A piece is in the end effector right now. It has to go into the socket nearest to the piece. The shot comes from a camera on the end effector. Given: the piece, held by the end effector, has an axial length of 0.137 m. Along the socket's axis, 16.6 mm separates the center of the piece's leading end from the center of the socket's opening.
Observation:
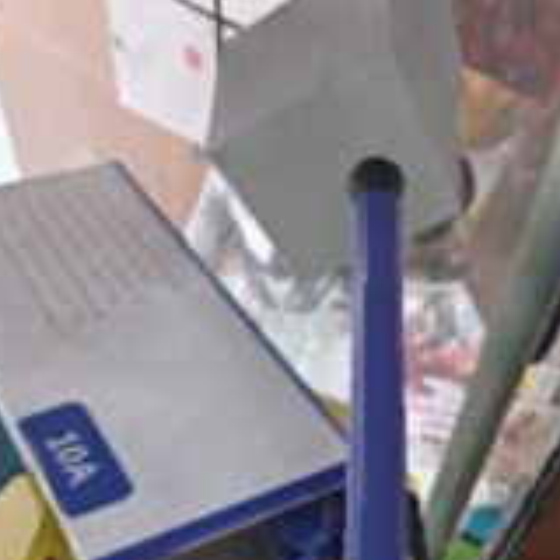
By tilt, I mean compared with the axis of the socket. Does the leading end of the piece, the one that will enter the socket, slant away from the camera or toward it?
toward

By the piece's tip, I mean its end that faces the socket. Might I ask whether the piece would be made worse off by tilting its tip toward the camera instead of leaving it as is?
Yes

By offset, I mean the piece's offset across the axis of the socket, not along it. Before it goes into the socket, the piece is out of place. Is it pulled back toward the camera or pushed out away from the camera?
Pulled back

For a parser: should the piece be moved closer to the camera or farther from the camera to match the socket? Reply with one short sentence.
It should be moved farther from the camera.

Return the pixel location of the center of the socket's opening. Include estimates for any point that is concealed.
[376, 185]

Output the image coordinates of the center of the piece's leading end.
[378, 208]

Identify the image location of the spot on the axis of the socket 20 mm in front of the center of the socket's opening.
[375, 260]

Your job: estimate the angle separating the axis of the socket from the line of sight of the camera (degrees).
35

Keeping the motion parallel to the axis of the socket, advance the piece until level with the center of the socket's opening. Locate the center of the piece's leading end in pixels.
[378, 146]

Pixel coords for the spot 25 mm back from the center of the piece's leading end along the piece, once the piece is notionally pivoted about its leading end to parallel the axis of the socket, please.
[377, 315]

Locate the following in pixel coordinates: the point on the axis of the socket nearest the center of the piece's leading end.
[375, 246]
